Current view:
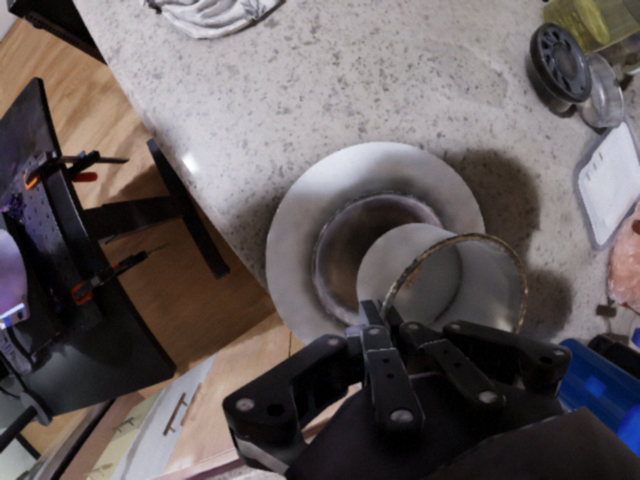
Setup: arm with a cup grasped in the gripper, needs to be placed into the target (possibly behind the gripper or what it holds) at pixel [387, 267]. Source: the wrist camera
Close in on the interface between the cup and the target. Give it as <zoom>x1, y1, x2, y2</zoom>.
<zoom>270, 120, 550, 400</zoom>
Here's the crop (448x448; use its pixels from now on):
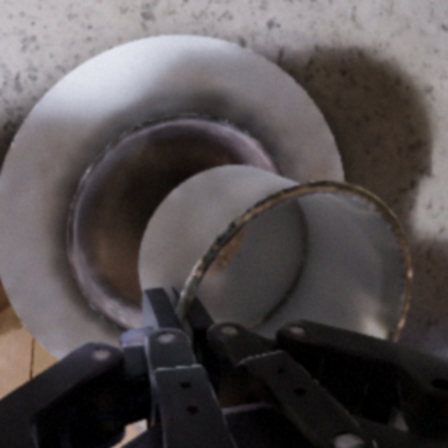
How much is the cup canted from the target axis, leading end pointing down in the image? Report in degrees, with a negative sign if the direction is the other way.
0.0
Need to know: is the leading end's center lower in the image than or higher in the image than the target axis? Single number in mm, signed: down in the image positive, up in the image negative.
+2.5
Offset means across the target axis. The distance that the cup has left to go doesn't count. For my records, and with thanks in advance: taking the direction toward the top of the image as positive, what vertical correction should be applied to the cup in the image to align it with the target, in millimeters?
+2.5 mm
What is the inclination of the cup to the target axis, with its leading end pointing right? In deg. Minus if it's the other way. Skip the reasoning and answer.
-1.0
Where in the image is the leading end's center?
(227, 256)
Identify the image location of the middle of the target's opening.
(187, 235)
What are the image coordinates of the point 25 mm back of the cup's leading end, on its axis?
(247, 273)
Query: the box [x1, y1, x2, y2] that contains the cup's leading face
[138, 166, 305, 338]
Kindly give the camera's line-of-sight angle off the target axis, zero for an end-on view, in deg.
22.8
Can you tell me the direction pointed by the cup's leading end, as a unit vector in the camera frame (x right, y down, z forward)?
[-0.07, -0.18, 0.98]
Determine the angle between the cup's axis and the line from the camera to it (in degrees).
29.0
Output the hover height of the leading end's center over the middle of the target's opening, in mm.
32.0
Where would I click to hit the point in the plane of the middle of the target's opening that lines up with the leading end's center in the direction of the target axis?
(207, 239)
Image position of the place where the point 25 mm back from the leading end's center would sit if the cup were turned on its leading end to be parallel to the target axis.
(246, 273)
